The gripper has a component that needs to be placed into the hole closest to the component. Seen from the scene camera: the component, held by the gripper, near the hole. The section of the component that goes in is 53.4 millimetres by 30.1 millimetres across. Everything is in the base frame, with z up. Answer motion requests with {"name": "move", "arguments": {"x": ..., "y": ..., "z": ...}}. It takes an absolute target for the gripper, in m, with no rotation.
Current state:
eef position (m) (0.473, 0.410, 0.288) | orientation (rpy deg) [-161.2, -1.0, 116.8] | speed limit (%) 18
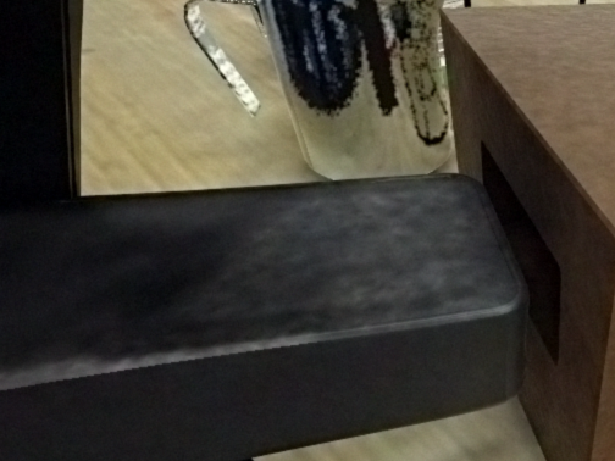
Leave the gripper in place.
{"name": "move", "arguments": {"x": 0.473, "y": 0.410, "z": 0.288}}
